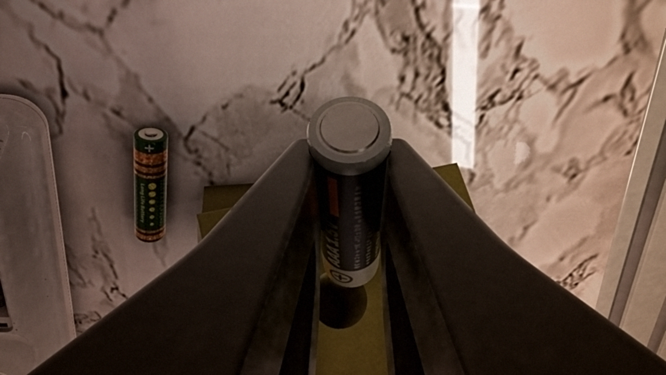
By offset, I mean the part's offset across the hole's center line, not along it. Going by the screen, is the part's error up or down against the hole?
The error is up on the screen.
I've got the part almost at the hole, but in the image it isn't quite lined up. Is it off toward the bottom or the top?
top
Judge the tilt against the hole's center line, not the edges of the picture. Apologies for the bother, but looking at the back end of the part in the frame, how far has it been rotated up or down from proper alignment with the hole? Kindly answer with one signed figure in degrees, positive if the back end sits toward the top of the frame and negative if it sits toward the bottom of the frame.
+10°
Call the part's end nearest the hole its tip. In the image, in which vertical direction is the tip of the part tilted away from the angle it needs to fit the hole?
Down
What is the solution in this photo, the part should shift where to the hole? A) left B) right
B
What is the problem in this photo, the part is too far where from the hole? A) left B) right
A
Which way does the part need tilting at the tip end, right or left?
Left
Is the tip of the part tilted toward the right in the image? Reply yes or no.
yes
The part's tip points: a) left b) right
b
